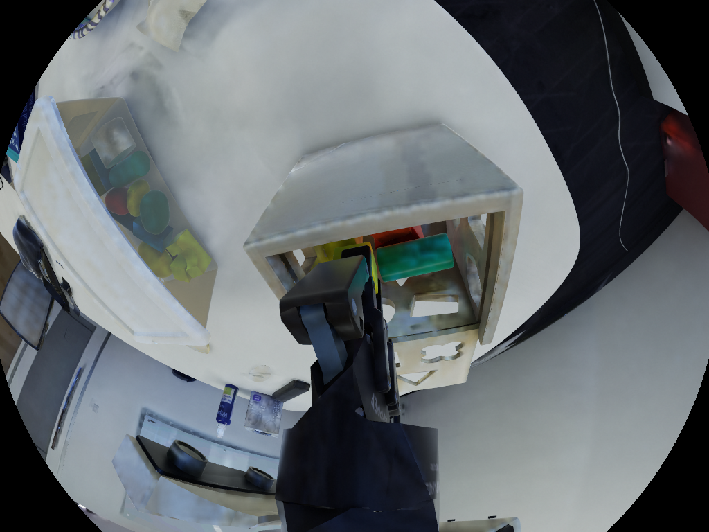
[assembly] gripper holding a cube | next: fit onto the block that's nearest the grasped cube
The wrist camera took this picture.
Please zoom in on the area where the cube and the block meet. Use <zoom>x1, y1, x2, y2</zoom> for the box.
<zoom>310, 190, 430, 310</zoom>
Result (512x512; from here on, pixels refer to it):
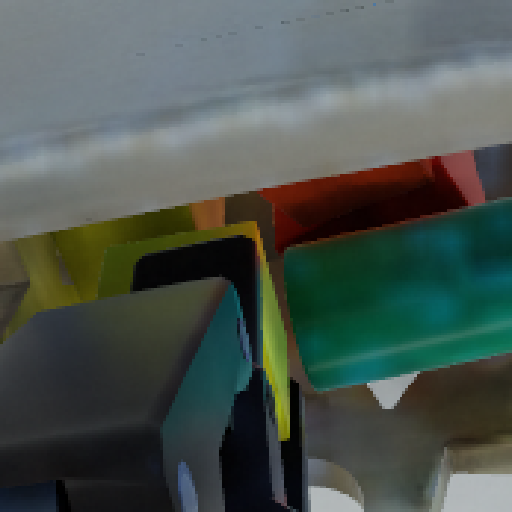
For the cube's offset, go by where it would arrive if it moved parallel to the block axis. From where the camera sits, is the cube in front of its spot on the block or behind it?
in front
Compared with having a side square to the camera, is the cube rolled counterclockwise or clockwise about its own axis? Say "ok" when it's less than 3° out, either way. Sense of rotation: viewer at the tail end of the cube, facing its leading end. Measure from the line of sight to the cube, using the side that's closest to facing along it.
Counterclockwise
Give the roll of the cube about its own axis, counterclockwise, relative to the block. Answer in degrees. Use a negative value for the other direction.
-2
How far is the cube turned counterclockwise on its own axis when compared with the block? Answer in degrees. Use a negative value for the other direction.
-2
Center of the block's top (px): (135, 265)
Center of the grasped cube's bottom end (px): (197, 292)
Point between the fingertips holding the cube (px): (220, 329)
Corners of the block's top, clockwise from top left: (44, 225), (185, 195), (223, 303), (92, 327)
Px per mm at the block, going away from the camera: 3.7
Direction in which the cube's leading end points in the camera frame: [0.04, -0.64, 0.77]
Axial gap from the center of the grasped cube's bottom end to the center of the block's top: 10.4 mm
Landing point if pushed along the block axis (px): (199, 259)
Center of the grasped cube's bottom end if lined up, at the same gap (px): (131, 298)
